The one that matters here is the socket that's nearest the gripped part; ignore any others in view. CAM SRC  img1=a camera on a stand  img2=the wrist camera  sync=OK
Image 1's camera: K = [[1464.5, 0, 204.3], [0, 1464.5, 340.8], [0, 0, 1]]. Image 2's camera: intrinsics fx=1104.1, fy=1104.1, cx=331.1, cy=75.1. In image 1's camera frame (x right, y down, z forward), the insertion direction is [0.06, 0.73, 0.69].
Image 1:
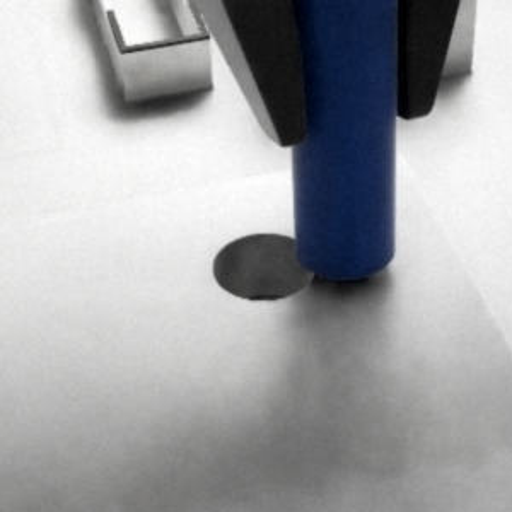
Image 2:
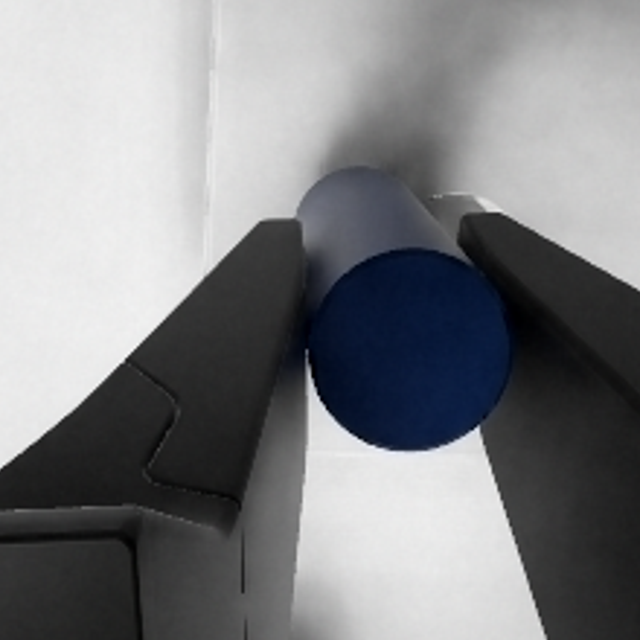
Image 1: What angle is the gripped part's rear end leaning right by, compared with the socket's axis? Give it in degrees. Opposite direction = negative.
-1

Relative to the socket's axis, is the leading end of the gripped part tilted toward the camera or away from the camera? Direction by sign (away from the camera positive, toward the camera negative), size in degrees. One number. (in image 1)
-4

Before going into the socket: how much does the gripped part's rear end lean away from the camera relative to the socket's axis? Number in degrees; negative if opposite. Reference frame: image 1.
4

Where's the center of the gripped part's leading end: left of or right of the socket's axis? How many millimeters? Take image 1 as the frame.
Right, 13.2 mm

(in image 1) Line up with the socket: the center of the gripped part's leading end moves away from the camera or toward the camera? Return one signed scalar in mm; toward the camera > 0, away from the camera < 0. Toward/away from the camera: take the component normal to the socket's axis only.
-0.2

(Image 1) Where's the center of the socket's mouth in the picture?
(264, 266)

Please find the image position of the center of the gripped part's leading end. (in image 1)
(345, 251)

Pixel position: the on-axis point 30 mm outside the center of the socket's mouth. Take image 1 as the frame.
(258, 113)

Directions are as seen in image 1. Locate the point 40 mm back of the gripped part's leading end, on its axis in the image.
(341, 27)

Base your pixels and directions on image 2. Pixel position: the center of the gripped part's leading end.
(358, 231)

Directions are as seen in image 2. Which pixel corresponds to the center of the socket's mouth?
(456, 261)

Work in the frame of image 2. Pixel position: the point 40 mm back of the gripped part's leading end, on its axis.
(397, 319)

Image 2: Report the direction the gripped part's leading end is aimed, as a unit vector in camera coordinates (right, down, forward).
[-0.06, -0.05, 1.00]

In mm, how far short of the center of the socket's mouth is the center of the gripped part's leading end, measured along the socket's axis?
2.9 mm

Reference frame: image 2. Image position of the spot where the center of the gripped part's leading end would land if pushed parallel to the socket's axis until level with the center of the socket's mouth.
(356, 229)

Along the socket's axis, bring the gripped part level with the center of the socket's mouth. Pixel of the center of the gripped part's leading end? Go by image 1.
(345, 265)
